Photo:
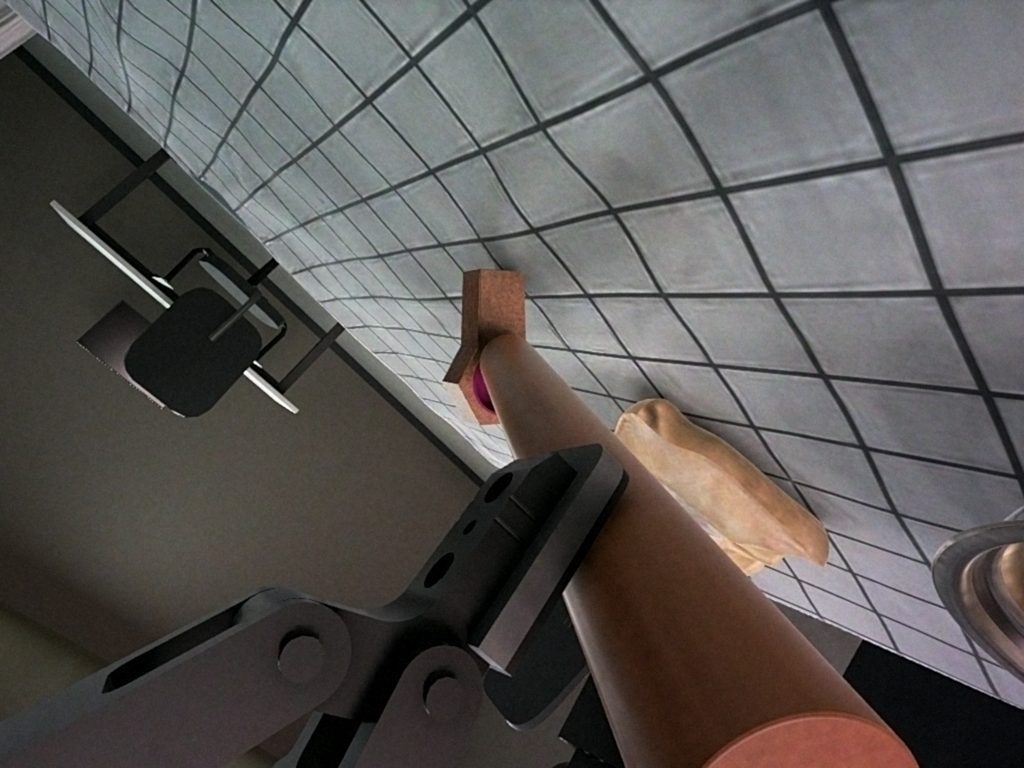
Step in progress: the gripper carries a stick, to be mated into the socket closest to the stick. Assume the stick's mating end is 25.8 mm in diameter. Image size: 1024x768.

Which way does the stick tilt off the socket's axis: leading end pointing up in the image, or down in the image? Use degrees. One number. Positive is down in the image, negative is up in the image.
-10.5
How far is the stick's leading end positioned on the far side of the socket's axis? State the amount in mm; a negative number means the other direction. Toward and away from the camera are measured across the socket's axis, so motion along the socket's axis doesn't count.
-2.3
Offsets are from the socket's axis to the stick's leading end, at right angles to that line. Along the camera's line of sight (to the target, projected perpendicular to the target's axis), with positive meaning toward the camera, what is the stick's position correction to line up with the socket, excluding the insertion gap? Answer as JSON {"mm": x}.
{"mm": -2.3}
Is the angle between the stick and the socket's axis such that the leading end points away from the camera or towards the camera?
away
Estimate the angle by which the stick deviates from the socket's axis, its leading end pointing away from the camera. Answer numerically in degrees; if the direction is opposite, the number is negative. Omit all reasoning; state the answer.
20.3
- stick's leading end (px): [508, 362]
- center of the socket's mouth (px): [502, 382]
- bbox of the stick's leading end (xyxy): [479, 334, 536, 390]
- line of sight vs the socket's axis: 27.9°
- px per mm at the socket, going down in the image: 2.2
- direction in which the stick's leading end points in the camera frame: [-0.12, -0.21, 0.97]
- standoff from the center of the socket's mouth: 7.3 mm
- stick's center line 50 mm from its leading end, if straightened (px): [569, 368]
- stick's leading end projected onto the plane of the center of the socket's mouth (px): [500, 361]
